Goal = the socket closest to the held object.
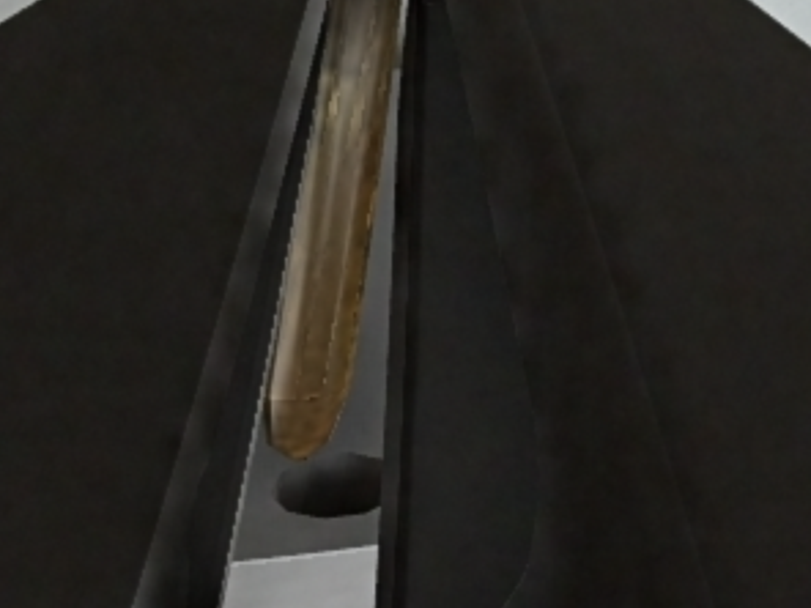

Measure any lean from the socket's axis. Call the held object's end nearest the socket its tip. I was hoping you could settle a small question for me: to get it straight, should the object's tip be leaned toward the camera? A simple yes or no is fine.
No

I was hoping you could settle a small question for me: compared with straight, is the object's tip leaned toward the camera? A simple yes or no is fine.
Yes

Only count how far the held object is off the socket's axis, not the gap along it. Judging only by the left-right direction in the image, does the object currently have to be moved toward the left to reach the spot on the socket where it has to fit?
No
